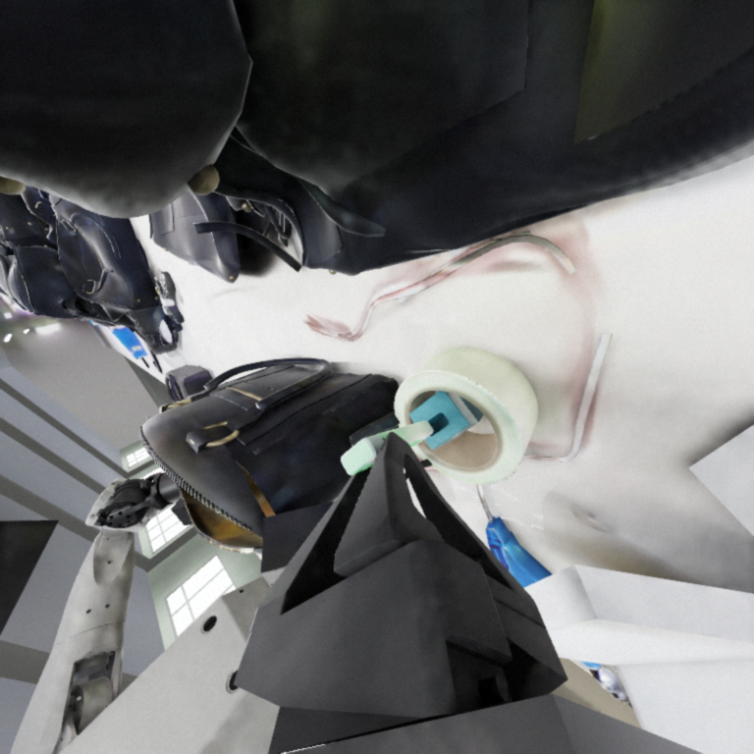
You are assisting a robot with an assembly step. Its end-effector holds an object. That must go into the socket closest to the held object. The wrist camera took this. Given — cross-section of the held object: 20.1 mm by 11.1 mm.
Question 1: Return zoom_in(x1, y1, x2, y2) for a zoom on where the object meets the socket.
zoom_in(370, 380, 470, 480)
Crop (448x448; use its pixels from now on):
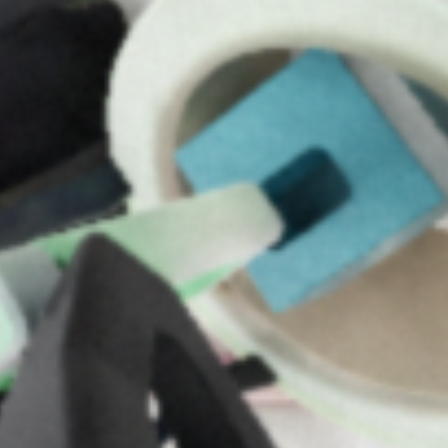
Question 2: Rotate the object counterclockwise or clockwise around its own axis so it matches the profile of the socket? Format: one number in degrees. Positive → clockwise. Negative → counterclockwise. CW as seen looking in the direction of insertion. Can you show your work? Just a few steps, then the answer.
Across its leading end, its midline runs from (207, 208) to (246, 263)
Matched to the socket, that would run from (208, 208) to (245, 263)
So it's rolled about 1° counterclockwise
=> 1
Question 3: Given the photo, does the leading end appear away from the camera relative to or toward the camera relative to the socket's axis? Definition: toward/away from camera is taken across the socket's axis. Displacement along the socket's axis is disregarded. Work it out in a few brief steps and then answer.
Leading end at (226, 235), socket at (294, 199)
Gap along the axis ≈ 21.0 mm
Pushed straight in, it lands at (270, 226)
Its miss has a component of 29.3 px away from the camera
Scale that way ≈ 5.14 px/mm
Offset = 29.3 / 5.14 = 5.7 mm
=> Away
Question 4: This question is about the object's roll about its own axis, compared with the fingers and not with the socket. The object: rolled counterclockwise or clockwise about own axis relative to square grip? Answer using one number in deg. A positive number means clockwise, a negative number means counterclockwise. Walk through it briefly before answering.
Across its leading end, its midline runs from (207, 208) to (246, 263)
Square in the fingers, that would run from (207, 208) to (246, 263)
So it's rolled about 0°
=> 0
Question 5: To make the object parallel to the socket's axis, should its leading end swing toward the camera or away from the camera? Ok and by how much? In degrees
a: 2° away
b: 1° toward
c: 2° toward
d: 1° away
c
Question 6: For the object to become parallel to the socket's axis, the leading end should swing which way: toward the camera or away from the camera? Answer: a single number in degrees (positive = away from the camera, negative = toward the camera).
-2
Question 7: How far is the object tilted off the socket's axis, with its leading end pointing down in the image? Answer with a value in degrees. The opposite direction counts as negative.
-3
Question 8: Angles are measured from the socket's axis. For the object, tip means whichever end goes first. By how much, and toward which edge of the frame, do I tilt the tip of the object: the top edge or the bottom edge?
3° toward the bottom edge
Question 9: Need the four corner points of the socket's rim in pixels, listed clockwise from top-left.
(233, 203), (319, 139), (358, 195), (269, 257)
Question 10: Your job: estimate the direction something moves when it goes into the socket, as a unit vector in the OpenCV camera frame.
[0.53, 0.11, 0.84]
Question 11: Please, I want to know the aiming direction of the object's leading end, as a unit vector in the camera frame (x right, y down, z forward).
[0.49, 0.06, 0.87]
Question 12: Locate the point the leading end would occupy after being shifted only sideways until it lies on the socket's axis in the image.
(252, 205)
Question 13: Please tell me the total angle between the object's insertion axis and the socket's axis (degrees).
4
